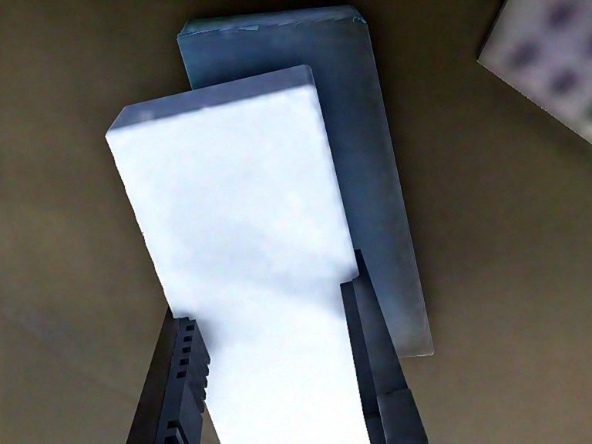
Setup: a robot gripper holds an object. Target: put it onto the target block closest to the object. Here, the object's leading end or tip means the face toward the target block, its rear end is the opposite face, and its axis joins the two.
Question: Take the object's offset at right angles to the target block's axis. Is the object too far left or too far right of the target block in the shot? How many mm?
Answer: Left, 15 mm

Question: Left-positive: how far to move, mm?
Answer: -15 mm

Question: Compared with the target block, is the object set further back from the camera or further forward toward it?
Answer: Further back

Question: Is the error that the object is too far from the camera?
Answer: Yes
